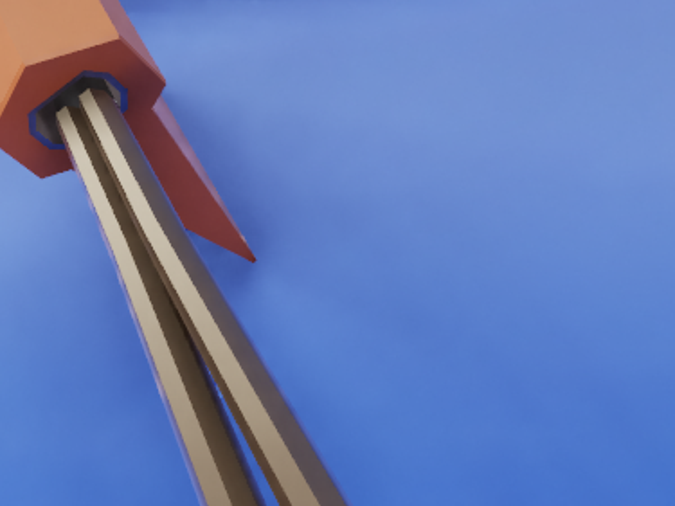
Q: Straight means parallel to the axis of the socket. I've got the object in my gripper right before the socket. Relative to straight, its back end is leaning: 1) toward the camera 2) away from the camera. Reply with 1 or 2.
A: 1
